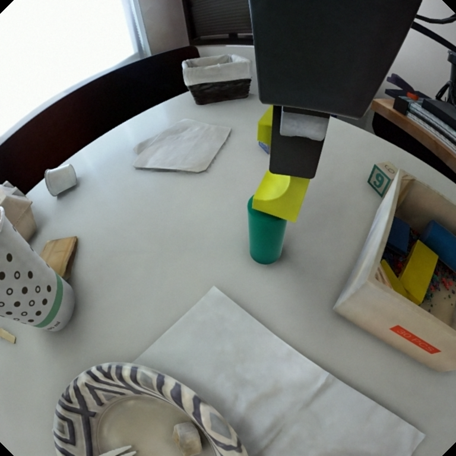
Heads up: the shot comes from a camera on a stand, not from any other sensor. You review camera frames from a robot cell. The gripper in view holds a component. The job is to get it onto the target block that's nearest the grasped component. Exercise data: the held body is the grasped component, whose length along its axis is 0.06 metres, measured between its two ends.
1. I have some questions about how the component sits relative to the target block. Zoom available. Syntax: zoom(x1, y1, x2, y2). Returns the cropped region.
zoom(220, 160, 330, 270)
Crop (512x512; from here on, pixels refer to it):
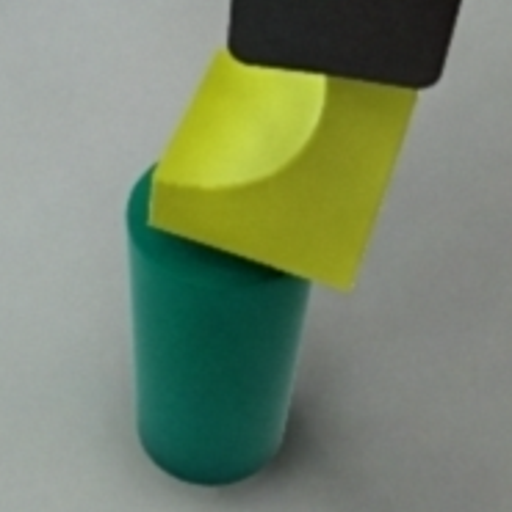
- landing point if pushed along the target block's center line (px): [275, 202]
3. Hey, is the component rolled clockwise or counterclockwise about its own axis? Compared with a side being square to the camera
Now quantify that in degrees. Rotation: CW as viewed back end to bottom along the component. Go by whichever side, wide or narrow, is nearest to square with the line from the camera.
clockwise, 7°
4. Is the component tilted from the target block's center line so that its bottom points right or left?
left
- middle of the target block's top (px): [224, 210]
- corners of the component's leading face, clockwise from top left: [213, 94], [393, 151], [349, 295], [147, 226]
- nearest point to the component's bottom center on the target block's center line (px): [225, 194]
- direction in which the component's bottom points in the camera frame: [0.04, 0.56, 0.83]
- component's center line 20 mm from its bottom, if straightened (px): [287, 79]
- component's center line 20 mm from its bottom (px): [299, 84]
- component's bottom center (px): [277, 186]
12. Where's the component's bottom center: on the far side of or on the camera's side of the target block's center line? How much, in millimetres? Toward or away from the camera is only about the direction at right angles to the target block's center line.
far side, 2.4 mm
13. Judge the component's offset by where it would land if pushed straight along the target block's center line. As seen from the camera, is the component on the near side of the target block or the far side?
far
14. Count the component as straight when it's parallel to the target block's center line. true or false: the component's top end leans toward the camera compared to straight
true
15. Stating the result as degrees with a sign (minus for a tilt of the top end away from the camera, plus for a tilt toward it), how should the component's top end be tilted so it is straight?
-2°
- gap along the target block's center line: 3.4 mm
